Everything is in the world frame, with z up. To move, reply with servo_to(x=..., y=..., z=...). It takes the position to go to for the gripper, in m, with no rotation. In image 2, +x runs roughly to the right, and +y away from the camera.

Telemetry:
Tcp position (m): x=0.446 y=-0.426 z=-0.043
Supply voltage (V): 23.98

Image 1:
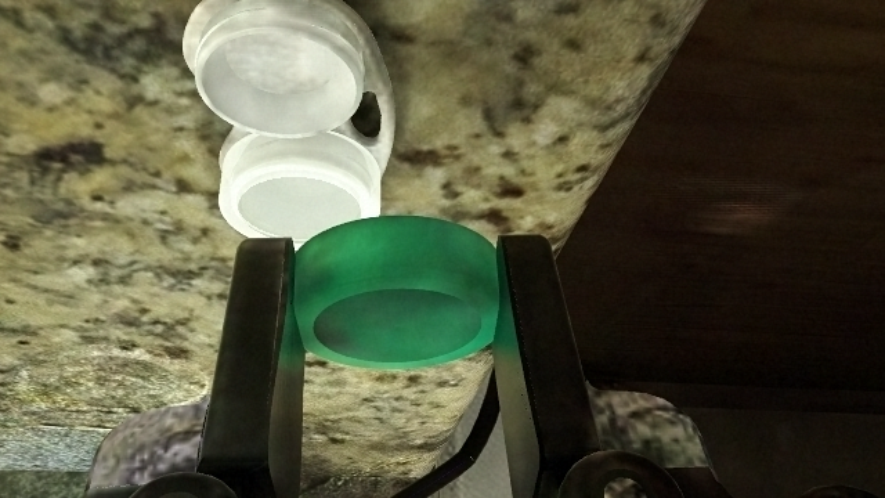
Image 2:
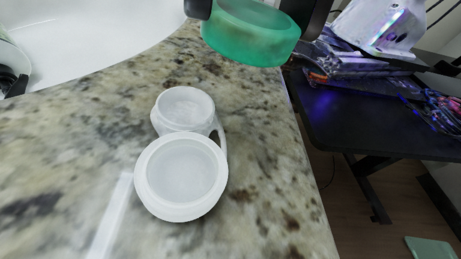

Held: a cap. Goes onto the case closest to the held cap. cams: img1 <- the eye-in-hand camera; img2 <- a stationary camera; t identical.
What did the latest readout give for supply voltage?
23.98 V
